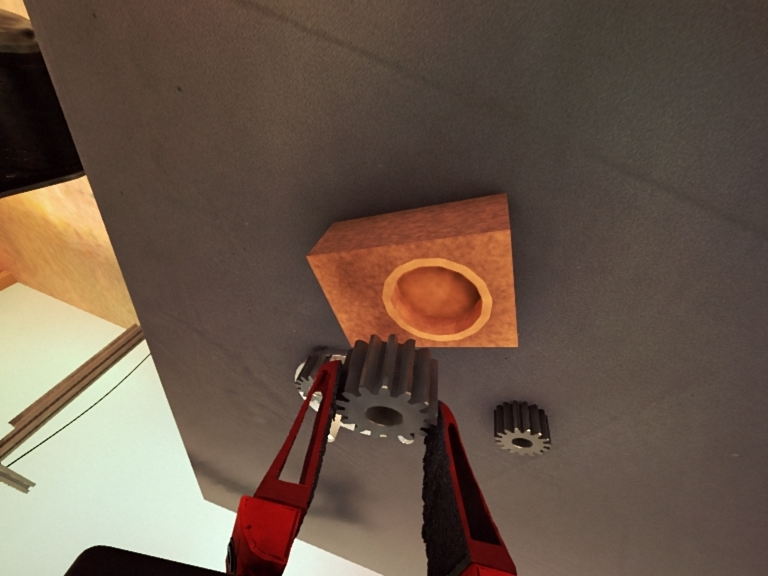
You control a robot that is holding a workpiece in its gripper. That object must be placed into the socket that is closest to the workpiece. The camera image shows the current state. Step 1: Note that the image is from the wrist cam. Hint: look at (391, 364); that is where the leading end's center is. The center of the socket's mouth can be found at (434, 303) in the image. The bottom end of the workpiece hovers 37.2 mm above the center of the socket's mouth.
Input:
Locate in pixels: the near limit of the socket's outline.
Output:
(445, 267)
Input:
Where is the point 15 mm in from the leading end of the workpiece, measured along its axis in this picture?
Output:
(387, 393)
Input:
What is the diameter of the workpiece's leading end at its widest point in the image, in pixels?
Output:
92 px
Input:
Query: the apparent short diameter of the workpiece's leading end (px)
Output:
56 px
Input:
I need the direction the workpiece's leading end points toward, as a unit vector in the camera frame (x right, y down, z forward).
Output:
[0.15, -0.64, 0.76]
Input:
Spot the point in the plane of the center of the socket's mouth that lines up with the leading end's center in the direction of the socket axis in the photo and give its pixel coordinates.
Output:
(408, 309)
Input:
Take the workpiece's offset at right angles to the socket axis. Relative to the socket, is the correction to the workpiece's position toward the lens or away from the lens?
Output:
Toward the lens
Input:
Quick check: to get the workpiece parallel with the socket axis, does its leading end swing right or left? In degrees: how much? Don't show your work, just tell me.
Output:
right, 7°
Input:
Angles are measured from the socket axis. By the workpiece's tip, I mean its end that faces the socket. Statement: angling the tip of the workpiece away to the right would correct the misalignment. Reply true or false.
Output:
true
